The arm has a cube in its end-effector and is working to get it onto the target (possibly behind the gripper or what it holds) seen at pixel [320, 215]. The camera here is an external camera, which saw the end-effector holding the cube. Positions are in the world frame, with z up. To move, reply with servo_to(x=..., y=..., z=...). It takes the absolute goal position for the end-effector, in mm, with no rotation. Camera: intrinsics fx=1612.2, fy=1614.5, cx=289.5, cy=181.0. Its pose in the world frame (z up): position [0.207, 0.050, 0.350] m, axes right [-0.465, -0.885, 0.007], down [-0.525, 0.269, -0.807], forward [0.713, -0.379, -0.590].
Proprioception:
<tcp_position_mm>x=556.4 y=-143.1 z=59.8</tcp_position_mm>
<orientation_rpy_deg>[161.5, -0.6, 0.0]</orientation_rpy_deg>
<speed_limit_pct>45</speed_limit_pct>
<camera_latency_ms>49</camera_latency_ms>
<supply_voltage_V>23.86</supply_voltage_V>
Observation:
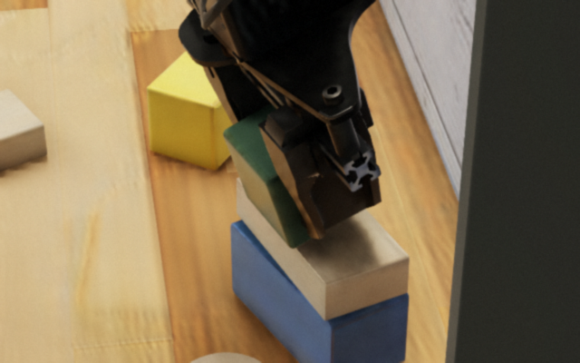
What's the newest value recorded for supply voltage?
23.86 V
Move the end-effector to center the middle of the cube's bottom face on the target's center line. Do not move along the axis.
servo_to(x=556.1, y=-146.9, z=59.8)
